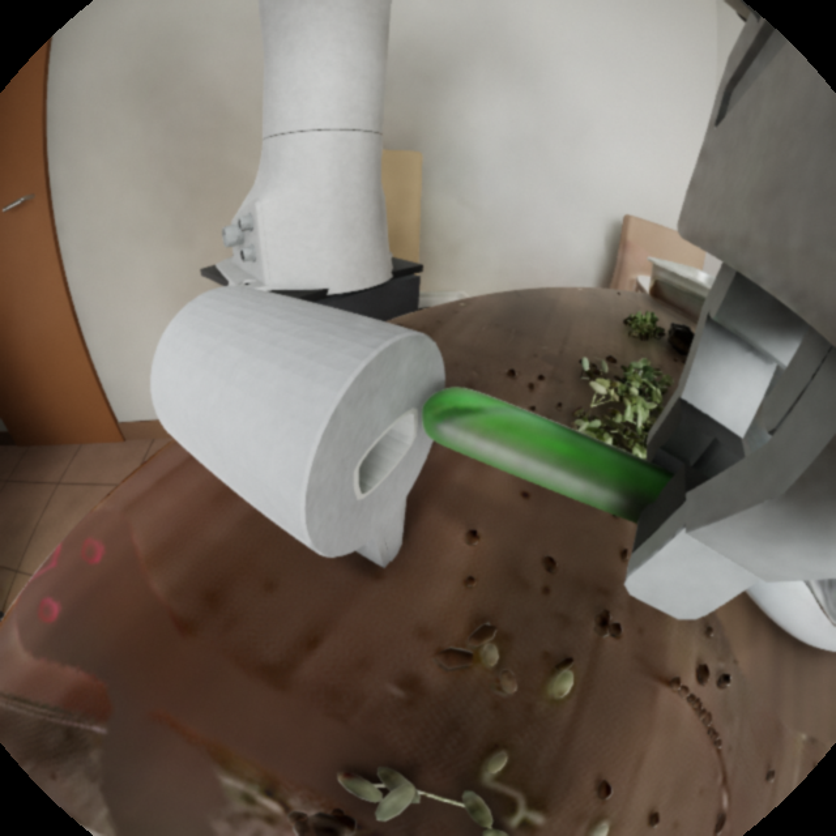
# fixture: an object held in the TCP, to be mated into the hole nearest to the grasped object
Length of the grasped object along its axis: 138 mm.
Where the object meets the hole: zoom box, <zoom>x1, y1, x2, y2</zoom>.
<zoom>280, 120, 750, 590</zoom>
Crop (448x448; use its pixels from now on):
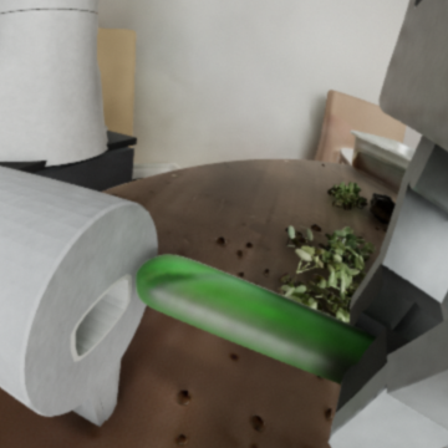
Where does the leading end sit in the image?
[142, 270]
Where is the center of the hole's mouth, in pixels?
[104, 316]
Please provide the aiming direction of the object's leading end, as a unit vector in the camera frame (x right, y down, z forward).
[-0.85, -0.36, 0.37]
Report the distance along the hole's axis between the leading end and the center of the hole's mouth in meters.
0.0027 m
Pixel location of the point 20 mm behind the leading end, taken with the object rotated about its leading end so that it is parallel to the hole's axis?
[225, 304]
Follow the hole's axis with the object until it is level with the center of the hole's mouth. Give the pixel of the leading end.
[131, 266]
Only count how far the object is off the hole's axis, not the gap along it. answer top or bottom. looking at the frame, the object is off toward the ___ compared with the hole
top
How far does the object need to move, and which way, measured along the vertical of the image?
12.6 mm toward the bottom
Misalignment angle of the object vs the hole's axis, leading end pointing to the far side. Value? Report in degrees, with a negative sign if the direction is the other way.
0
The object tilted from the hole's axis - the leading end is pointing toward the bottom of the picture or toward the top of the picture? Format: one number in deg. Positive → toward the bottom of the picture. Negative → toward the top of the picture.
-1
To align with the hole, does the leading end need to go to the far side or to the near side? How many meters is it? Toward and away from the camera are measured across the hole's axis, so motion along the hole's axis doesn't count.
0.0032 m to the near side
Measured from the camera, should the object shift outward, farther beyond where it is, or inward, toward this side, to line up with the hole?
Inward
